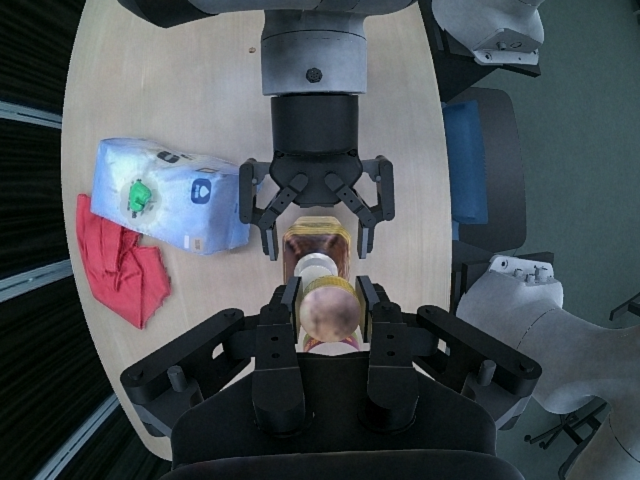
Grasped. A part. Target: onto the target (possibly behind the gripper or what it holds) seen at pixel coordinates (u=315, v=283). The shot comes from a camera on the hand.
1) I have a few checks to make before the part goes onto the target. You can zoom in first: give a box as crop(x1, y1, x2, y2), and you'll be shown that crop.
crop(270, 250, 380, 360)
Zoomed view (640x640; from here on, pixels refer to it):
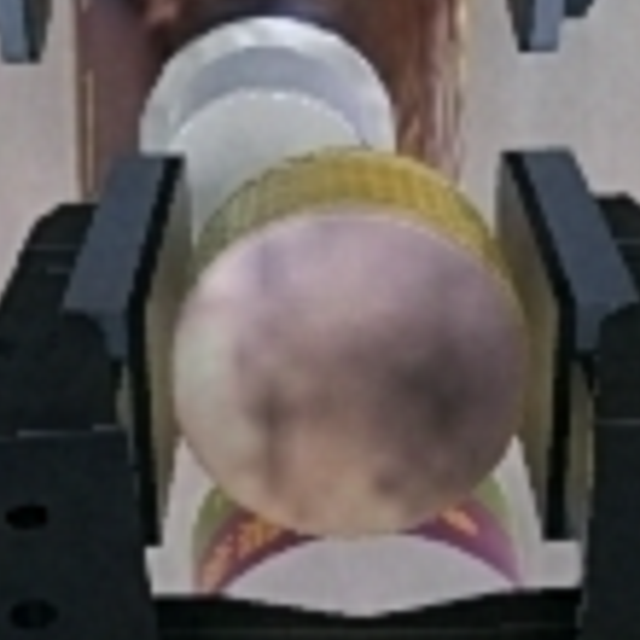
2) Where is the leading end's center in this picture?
(345, 305)
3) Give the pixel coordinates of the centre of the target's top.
(266, 197)
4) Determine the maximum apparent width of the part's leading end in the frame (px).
325 px
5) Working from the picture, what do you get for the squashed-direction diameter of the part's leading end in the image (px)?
307 px
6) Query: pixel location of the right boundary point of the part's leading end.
(508, 297)
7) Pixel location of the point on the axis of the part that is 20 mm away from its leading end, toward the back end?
(349, 370)
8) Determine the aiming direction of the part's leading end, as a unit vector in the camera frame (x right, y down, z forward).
[0.02, -0.06, 1.00]
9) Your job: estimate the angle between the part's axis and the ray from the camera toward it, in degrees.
17°
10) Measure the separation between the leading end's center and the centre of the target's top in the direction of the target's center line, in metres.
0.0235 m
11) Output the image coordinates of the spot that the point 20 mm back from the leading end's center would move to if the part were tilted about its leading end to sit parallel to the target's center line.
(354, 391)
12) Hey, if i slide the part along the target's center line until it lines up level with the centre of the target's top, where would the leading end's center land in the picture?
(337, 227)
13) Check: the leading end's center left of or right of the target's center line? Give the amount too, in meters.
Right, 0.0078 m
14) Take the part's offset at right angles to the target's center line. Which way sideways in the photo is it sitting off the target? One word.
right
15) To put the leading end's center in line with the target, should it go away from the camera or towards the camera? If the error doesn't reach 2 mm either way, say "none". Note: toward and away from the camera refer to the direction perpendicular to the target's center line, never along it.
Towards
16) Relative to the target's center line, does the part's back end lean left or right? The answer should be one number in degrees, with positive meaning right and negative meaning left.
-1
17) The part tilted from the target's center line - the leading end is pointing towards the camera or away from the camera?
Away
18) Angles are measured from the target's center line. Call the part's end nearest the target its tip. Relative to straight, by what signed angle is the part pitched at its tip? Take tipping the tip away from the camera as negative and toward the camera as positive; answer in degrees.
-6°
